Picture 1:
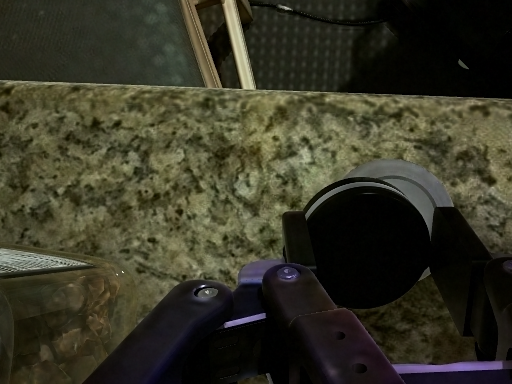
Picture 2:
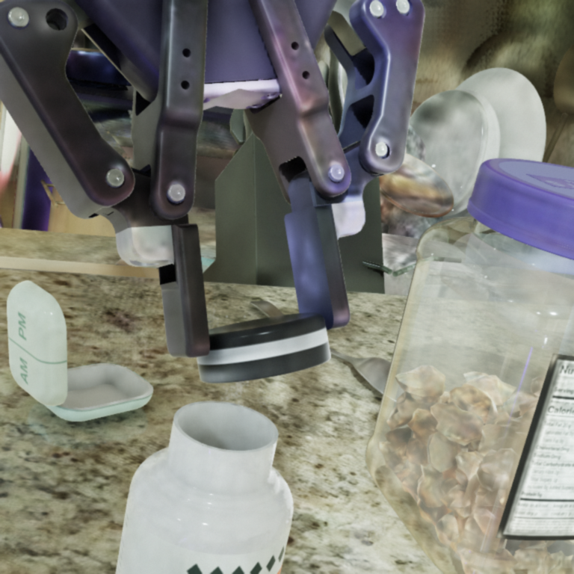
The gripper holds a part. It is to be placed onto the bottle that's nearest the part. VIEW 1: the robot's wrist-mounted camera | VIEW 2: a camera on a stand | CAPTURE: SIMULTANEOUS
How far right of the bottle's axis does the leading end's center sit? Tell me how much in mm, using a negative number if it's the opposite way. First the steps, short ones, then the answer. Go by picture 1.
Leading end at (356, 235), bottle at (392, 220)
Gap along the axis ≈ 15.8 mm
Pushed straight on, it lands at (357, 235)
Its miss has a component of 35.7 px left
Scale that way ≈ 2.91 px/mm
Offset = 35.7 / 2.91 = 12.3 mm
So: -12.3

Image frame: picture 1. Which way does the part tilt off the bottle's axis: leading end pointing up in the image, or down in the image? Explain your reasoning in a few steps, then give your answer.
Leading end at (356, 235)
10 mm back along its center line: (363, 248)
If it were straight, that would be at (356, 235)
The difference has a component of 12.9 px down in the image
At about 3.26 px/mm, that's 12.9 / 3.26 = 4.0 mm
Its tail end leans asin(4.0 / 10) = 24° that way, so its leading end points up in the image
So: Up

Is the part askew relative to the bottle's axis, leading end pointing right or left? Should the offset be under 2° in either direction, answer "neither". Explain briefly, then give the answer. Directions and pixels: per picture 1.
Leading end at (356, 235)
10 mm back along its center line: (363, 248)
If it were straight, that would be at (356, 235)
The difference has a component of 6.5 px right
At about 3.3 px/mm, that's 6.5 / 3.3 = 2.0 mm
Its tail end leans asin(2.0 / 10) = 12° that way, so its leading end points left
So: Left

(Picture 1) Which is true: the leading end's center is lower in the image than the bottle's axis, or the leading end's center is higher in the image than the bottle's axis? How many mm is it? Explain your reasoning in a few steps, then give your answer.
Leading end at (356, 235), bottle at (392, 220)
Gap along the axis ≈ 15.8 mm
Pushed straight on, it lands at (357, 235)
Its miss has a component of 15.0 px down in the image
Scale that way ≈ 2.85 px/mm
Offset = 15.0 / 2.85 = 5.3 mm
So: Lower, 5.3 mm
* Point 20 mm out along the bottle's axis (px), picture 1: (396, 218)
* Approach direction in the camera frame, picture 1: [0.18, 0.08, 0.98]
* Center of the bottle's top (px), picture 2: (226, 425)
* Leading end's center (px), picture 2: (266, 369)
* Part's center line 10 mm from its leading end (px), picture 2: (260, 337)
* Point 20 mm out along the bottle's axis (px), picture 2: (238, 364)
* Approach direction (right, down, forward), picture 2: [-0.19, 0.93, 0.31]
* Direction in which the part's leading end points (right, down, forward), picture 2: [0.17, 0.99, 0.04]
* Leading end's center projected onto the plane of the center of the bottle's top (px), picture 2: (256, 415)
